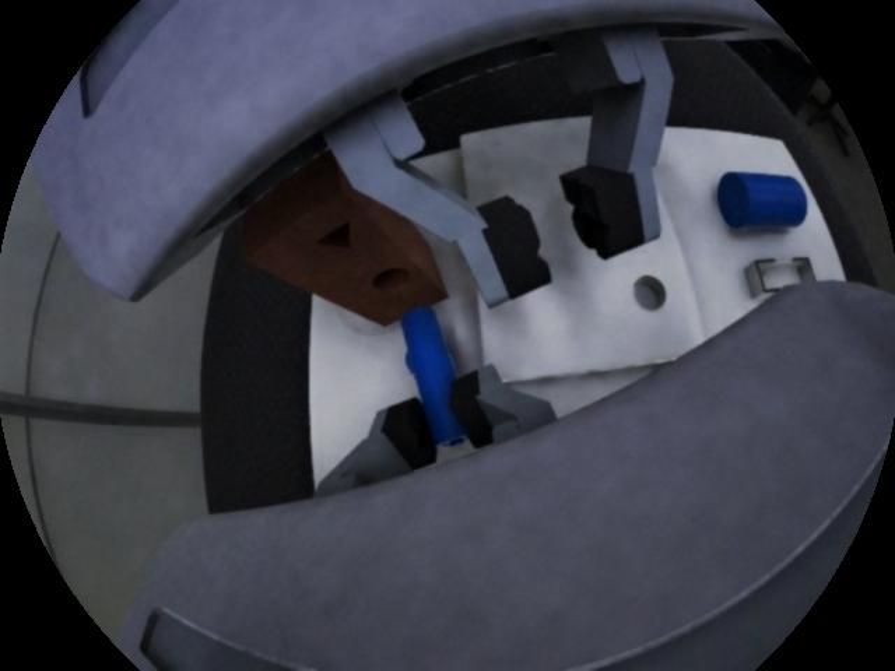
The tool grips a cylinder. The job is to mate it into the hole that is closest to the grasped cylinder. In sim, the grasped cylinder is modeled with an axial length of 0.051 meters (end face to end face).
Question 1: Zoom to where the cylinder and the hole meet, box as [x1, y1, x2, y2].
[290, 240, 540, 490]
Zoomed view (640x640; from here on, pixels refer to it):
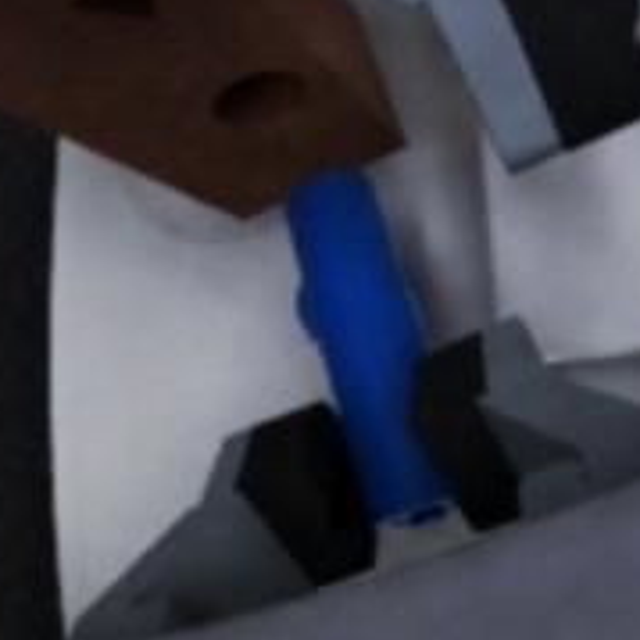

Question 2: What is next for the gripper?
Tilt the cylinder's tail end 11 deg away from the camera, pivoting on its leading end. Shift the cylinder 5.7 mm left. Then slide it straight in.

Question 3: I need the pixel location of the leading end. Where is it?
(328, 195)

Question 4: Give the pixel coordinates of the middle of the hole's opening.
(260, 98)

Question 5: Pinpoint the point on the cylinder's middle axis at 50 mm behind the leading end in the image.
(427, 514)

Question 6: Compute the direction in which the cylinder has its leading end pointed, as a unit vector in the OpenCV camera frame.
[-0.29, -0.84, 0.46]

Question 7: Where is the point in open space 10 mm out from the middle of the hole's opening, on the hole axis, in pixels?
(276, 151)

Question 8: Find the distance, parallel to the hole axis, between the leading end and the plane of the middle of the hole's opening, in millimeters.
19.7 mm
